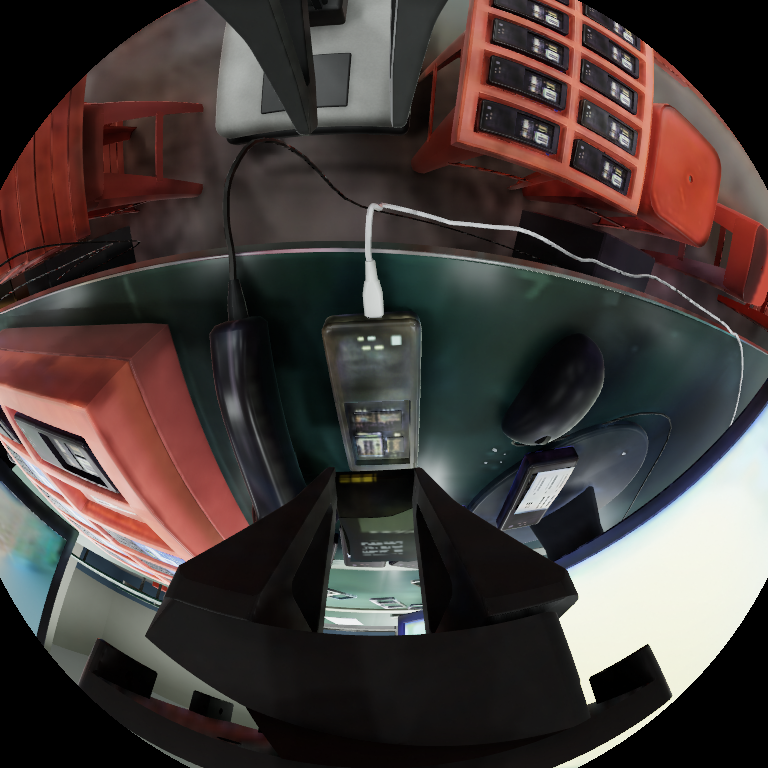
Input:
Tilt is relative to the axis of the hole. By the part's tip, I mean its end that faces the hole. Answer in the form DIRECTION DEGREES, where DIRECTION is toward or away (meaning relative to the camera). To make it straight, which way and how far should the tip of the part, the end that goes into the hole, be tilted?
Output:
toward 14
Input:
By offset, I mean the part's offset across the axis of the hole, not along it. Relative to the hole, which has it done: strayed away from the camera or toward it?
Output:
toward
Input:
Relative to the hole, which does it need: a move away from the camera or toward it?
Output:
away
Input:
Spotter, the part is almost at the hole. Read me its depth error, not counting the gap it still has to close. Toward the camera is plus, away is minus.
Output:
+9.7 mm
